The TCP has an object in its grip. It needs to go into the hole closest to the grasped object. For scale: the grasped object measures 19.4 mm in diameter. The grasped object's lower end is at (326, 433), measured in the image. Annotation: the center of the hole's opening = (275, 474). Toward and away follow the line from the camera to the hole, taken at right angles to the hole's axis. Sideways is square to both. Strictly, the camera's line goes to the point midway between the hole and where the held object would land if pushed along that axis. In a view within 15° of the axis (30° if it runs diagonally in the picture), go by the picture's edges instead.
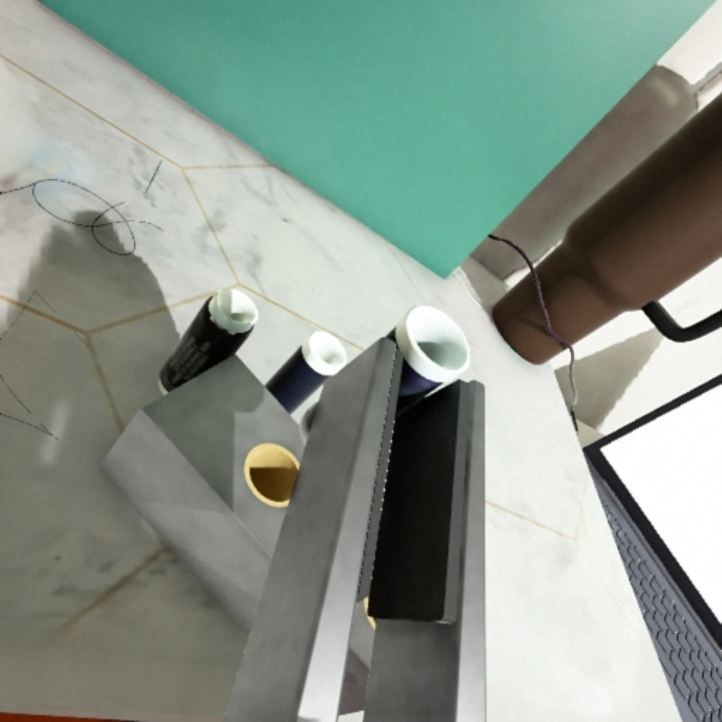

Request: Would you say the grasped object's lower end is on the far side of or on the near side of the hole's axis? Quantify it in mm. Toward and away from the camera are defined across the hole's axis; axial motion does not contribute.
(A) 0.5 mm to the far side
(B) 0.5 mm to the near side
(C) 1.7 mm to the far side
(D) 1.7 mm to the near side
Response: C
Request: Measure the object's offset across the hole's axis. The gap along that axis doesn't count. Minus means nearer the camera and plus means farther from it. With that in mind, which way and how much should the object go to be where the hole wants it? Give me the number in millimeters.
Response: -1.7 mm
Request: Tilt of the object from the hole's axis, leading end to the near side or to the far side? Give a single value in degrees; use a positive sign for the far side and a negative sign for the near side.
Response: 9
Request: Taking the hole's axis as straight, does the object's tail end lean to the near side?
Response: yes
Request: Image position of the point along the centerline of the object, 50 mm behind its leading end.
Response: (421, 353)
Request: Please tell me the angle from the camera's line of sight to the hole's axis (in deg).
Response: 39°
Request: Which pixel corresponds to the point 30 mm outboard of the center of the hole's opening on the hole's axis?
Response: (323, 435)
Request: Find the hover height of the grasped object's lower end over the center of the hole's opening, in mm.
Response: 29.9 mm
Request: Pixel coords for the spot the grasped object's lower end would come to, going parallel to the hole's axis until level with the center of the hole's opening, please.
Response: (278, 471)
